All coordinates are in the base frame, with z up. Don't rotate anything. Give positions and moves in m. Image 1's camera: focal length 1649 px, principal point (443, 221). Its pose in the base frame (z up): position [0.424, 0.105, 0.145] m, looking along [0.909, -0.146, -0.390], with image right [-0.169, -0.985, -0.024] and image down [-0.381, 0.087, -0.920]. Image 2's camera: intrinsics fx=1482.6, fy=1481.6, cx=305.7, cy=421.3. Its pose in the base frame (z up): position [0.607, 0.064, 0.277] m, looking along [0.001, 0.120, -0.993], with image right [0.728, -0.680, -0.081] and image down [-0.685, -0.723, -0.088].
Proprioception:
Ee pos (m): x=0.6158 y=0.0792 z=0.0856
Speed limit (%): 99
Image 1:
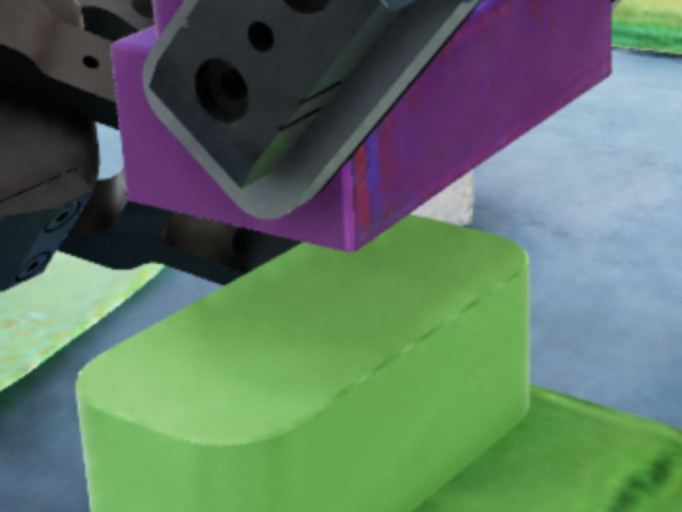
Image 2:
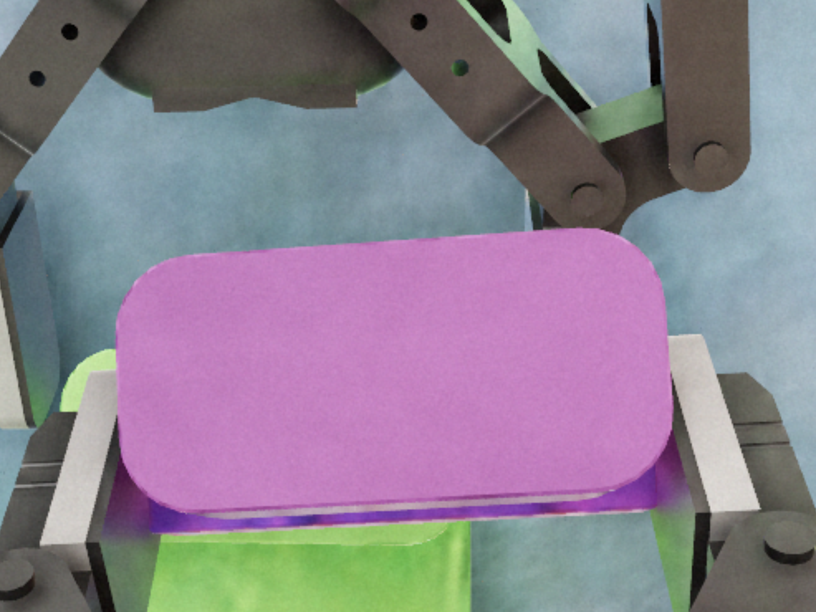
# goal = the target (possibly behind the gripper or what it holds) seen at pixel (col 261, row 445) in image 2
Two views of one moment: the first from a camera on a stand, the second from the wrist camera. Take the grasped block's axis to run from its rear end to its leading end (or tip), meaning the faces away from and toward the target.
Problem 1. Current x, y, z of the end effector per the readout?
x=0.6158 y=0.0792 z=0.0856
